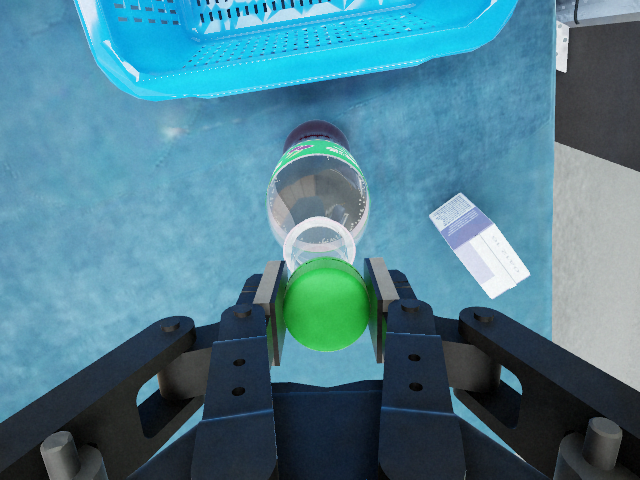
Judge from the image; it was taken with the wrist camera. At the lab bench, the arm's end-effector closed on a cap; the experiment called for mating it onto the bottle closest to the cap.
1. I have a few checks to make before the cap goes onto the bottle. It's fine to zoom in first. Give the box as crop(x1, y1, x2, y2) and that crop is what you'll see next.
crop(240, 210, 380, 350)
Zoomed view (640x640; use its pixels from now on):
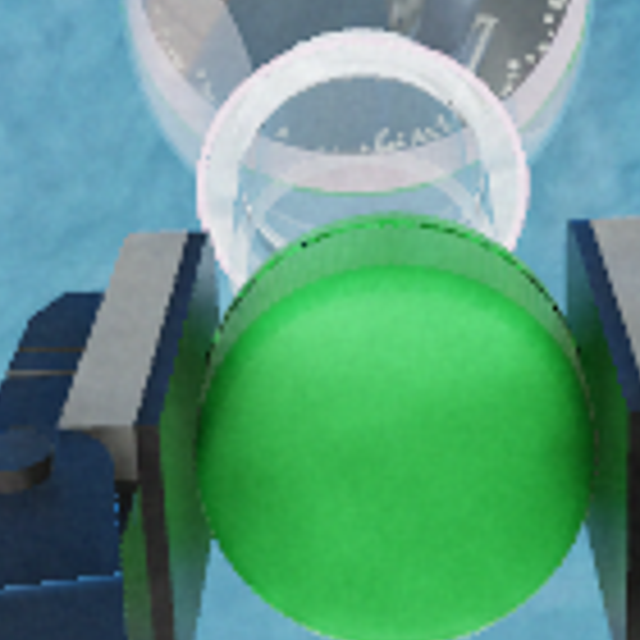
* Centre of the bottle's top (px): [364, 271]
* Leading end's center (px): [393, 394]
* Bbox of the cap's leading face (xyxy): [206, 212, 580, 569]
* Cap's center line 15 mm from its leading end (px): [395, 459]
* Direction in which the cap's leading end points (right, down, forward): [0.00, -0.19, 0.98]
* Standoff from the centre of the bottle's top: 21 mm
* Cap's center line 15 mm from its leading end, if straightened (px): [398, 502]
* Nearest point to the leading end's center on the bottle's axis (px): [367, 396]
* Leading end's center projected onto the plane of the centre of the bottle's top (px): [387, 269]
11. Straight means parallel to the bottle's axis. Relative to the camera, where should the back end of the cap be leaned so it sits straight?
Away from the camera
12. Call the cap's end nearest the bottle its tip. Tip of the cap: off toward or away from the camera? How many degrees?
Away, 13.4°
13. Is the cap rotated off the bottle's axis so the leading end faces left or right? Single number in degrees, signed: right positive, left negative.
+0.3
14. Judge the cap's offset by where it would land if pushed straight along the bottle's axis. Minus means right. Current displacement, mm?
-2 mm
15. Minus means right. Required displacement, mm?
2 mm
